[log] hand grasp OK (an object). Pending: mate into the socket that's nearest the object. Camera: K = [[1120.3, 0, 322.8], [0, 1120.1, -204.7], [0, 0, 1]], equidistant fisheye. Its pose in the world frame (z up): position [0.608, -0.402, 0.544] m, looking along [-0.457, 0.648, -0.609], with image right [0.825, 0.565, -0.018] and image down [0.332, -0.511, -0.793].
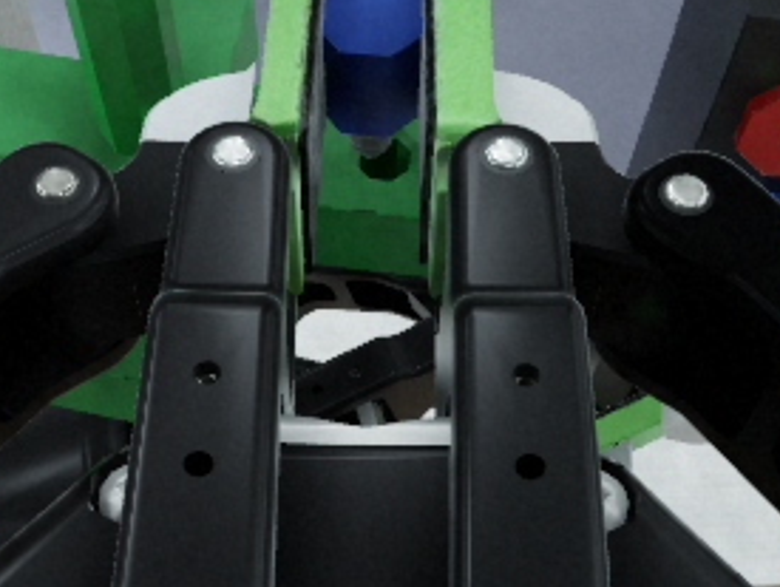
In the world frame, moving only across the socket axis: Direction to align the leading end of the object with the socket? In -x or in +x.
-x

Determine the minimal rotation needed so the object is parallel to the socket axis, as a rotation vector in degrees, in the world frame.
[-4, -2, 0]

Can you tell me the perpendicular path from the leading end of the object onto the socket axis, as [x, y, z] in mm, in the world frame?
[-1.5, 6.9, 0.0]

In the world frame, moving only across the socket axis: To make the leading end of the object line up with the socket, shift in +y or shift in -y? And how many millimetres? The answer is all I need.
+y, 7 mm

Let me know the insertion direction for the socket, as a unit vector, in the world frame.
[0.00, 0.00, -1.00]

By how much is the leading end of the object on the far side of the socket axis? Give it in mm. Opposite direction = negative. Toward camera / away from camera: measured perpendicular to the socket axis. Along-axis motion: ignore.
-7

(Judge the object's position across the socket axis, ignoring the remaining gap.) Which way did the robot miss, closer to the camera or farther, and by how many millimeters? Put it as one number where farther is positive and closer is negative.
-7 mm

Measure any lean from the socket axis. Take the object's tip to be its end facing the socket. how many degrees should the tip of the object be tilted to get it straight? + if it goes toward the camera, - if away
+4.7°

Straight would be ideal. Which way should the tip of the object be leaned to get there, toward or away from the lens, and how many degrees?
Toward the lens, 4.7°

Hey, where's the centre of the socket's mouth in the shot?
x=384, y=153

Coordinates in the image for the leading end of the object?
x=370, y=148

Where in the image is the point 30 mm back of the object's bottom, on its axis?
x=371, y=40

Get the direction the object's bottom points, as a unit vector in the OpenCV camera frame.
[0.03, 0.74, 0.67]

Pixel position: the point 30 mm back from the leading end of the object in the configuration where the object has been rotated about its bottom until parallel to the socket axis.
x=373, y=26

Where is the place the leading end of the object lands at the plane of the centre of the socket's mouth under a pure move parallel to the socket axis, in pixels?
x=369, y=185

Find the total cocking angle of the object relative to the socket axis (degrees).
4.7°
